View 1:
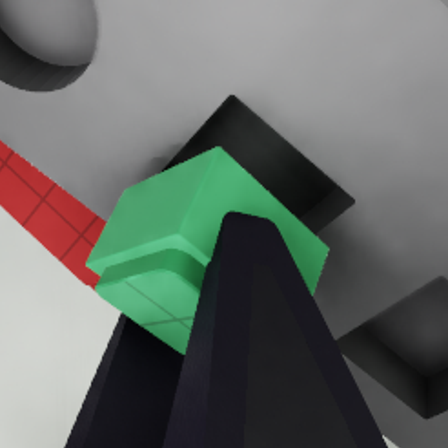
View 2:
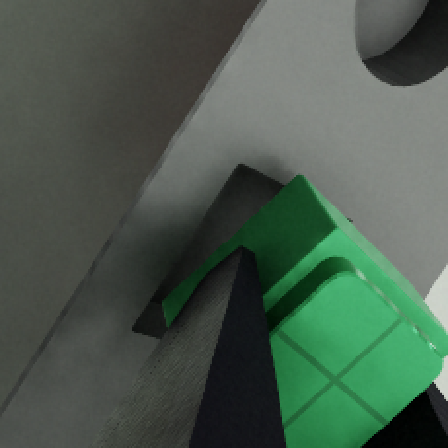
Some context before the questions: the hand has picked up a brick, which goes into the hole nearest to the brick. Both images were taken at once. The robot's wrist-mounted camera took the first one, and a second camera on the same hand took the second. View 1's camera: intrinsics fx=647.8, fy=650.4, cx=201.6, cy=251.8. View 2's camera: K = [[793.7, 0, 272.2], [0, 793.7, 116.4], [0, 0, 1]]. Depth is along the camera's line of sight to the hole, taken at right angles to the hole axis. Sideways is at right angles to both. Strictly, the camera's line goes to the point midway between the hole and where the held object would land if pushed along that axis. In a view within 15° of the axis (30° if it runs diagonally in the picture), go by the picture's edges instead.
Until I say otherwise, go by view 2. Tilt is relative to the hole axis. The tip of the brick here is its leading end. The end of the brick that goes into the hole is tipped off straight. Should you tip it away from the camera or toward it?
toward
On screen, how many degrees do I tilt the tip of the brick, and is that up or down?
12°, down
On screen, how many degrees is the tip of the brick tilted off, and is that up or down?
12°, up
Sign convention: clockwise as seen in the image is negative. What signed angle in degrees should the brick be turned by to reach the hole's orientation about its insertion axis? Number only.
11
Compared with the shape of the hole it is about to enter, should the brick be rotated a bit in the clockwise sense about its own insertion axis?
No
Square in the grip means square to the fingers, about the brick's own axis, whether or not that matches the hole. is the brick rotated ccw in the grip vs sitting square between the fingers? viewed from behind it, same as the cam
no
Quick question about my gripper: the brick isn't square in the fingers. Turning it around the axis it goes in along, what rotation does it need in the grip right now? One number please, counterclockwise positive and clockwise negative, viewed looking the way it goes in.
10°
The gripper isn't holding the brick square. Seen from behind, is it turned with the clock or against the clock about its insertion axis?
It's turned with the clock.
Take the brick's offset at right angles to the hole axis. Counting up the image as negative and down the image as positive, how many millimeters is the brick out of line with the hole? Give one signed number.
-2.3 mm
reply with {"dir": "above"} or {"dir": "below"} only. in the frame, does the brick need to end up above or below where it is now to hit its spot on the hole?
{"dir": "below"}
